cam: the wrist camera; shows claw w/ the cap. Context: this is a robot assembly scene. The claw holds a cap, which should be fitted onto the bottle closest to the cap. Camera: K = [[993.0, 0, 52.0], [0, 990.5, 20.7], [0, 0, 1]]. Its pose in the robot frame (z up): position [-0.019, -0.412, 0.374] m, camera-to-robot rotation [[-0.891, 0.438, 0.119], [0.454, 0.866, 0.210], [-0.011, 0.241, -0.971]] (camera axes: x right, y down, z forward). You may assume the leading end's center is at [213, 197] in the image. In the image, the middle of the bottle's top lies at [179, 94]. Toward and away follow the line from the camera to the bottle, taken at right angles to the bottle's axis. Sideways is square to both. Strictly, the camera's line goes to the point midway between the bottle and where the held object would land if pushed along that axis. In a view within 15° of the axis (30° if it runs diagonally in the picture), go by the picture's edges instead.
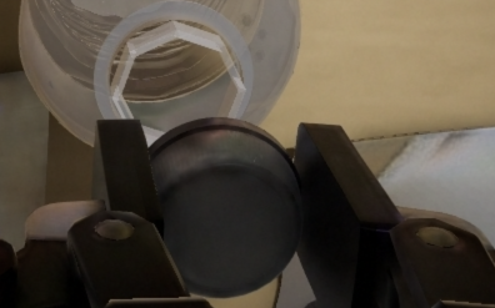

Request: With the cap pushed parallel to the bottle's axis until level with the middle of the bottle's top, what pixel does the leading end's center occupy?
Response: [200, 159]

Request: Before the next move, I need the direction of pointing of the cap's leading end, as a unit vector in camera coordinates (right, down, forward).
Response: [-0.01, -0.31, 0.95]

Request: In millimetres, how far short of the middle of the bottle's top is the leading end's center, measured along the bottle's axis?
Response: 17.2 mm

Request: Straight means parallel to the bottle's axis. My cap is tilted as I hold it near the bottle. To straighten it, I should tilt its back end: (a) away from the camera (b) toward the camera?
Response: b

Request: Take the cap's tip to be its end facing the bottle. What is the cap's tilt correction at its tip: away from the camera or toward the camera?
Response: The tip needs 4° away from the camera.

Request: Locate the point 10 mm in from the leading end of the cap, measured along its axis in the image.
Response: [223, 227]

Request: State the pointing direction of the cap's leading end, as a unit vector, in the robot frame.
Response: [-0.02, -0.07, -1.00]

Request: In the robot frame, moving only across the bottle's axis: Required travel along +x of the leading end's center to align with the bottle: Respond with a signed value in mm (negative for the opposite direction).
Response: -2.0

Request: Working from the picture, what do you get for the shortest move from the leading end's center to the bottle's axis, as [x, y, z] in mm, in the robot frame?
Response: [-2.0, -13.5, 0.0]

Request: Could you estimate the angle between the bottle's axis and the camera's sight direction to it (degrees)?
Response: 19 degrees

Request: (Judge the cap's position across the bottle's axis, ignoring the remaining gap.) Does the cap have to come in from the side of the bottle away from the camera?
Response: Yes

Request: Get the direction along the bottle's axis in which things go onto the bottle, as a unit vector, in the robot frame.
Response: [0.00, 0.00, -1.00]

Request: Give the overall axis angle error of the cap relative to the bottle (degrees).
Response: 4 degrees
